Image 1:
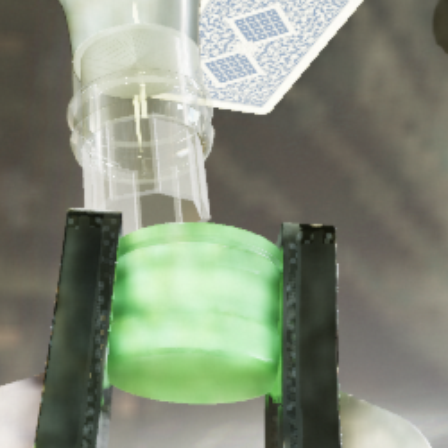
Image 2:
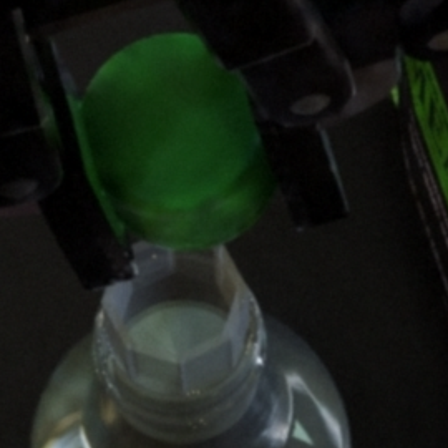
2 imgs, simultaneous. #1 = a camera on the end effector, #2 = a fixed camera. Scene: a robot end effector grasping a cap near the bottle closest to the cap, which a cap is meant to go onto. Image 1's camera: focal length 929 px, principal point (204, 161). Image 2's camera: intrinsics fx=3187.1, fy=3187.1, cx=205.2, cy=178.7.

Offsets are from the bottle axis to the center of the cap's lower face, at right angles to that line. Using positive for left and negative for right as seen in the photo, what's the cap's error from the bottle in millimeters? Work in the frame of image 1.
-6.7 mm
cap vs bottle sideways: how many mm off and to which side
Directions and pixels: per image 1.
6.7 mm, right
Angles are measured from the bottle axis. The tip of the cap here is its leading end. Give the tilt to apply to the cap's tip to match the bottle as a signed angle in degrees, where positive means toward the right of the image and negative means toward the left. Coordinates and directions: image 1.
-8°
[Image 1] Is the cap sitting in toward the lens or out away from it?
in
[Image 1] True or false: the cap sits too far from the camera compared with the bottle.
False
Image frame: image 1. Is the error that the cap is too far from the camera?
No
